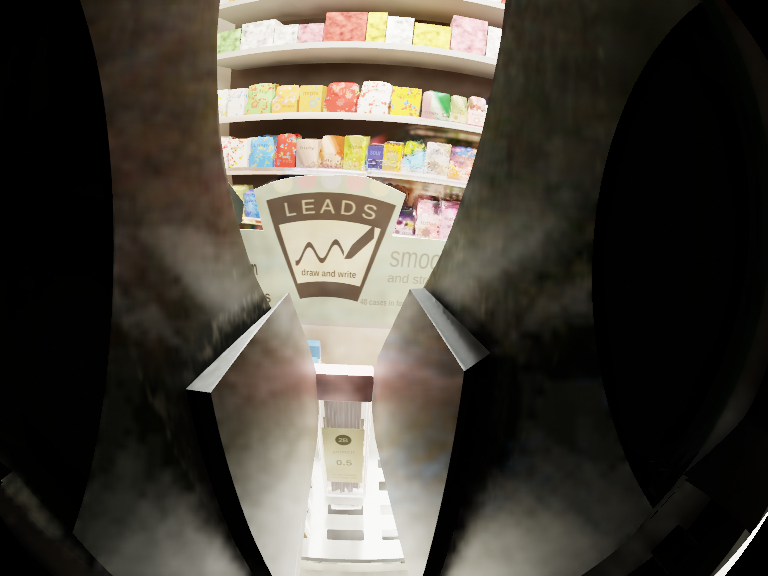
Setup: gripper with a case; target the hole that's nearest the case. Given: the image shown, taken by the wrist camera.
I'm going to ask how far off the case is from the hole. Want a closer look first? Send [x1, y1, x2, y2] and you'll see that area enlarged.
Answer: [270, 370, 430, 530]
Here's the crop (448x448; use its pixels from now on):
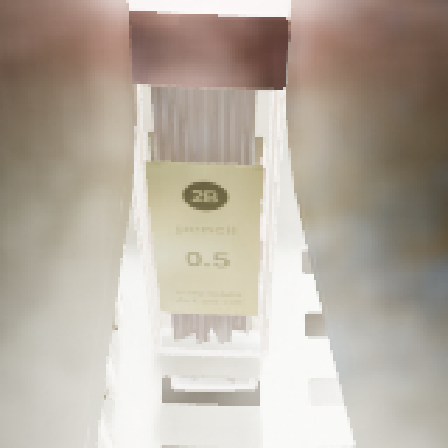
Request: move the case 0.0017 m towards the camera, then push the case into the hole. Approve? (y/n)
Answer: No. Tilt the case's top 7° towards the camera, pivoting on its leading end. Then make that move, and guide it straight in.
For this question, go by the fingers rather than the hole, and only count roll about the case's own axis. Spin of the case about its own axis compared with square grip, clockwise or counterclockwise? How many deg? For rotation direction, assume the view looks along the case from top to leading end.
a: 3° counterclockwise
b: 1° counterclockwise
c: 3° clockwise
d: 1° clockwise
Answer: c
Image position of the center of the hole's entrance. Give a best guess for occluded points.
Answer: [211, 391]
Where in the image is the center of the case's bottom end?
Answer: [211, 344]
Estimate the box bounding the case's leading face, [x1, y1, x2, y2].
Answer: [153, 327, 268, 359]
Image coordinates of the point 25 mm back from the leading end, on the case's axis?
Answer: [208, 262]
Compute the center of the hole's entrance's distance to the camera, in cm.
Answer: 16.6 cm
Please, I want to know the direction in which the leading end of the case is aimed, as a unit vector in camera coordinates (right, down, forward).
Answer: [-0.07, 0.92, 0.39]
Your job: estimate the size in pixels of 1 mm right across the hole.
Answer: 5.7
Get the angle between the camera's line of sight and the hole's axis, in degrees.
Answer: 18
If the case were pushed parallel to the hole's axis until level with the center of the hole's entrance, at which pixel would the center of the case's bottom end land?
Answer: [212, 382]
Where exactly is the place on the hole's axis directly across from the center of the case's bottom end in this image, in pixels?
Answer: [210, 353]
